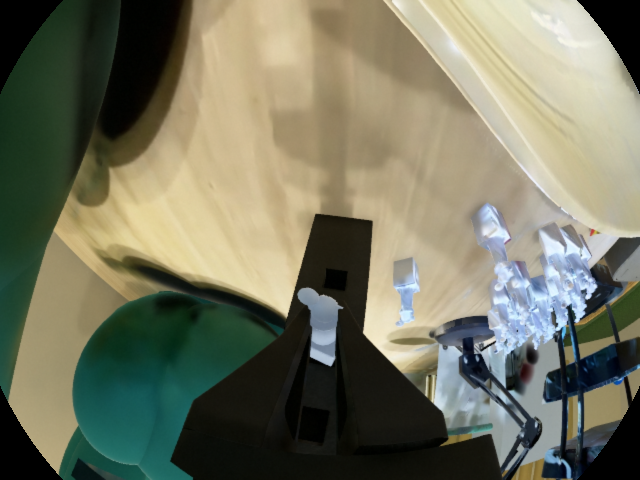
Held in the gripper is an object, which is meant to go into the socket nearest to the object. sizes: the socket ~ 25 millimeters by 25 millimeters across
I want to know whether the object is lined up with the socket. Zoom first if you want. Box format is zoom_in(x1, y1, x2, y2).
zoom_in(270, 290, 370, 390)
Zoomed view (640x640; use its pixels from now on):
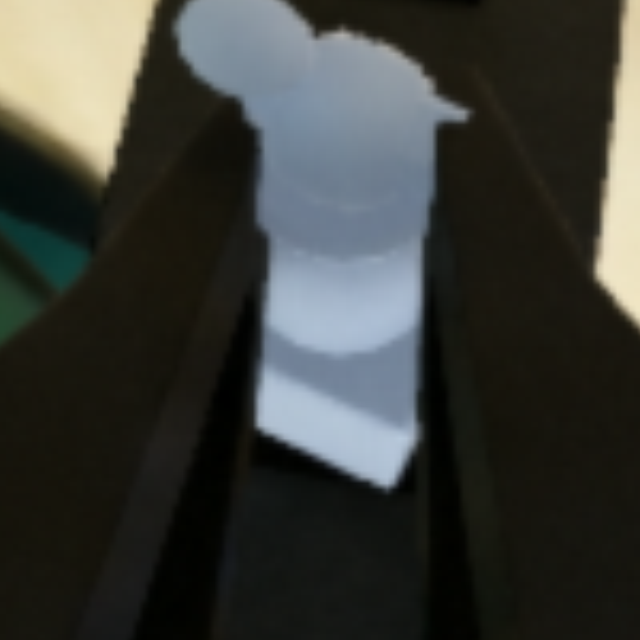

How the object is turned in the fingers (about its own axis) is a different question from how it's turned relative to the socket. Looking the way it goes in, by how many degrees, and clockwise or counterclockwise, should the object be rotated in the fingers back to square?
It should be rotated 23° counterclockwise back to square.

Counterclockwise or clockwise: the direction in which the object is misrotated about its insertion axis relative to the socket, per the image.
clockwise

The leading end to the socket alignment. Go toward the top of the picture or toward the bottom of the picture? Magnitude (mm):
down, 2 mm

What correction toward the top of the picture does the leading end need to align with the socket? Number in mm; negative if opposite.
-2

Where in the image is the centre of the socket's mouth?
(336, 366)

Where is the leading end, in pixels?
(337, 346)

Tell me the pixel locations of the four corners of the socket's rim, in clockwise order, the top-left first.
(244, 240), (470, 276), (434, 496), (196, 455)

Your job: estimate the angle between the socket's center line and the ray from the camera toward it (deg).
14 degrees

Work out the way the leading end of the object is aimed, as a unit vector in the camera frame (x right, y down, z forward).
[0.00, 0.61, 0.79]

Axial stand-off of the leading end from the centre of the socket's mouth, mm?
Hard to tell when looking along the axis: about 0 to 9 mm. A look from the side would settle it.

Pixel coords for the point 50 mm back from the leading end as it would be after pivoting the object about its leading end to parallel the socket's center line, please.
(331, 189)

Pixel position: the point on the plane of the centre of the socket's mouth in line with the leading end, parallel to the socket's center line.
(337, 348)

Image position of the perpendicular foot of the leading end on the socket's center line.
(336, 364)
